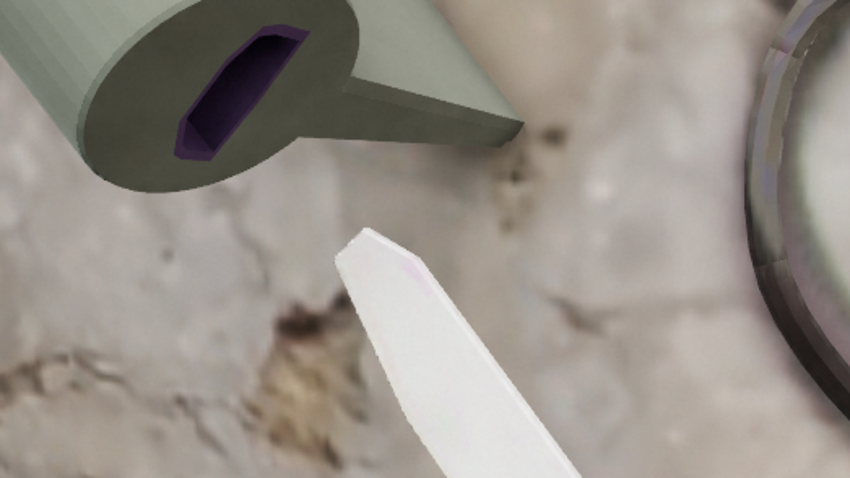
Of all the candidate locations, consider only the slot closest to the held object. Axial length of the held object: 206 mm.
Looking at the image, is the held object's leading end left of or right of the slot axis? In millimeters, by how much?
0.3 mm right

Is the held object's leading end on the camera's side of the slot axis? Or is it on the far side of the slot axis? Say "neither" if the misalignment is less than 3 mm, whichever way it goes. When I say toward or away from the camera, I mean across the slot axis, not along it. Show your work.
Leading end at [350, 242], slot at [232, 94]
Gap along the axis ≈ 18.1 mm
Pushed straight in, it lands at [266, 134]
Its miss has a component of 51.2 px away from the camera
Scale that way ≈ 4.33 px/mm
Offset = 51.2 / 4.33 = 11.8 mm
Answer: Far side

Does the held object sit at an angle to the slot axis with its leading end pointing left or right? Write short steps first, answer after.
Leading end at [350, 242]
30 mm back along its center line: [479, 430]
If it were straight, that would be at [490, 422]
The difference has a component of 13.7 px left
At about 7.69 px/mm, that's 13.7 / 7.69 = 1.8 mm
Its tail end leans asin(1.8 / 30) = 3° that way, so its leading end points right
Answer: Right
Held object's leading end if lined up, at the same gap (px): [326, 214]
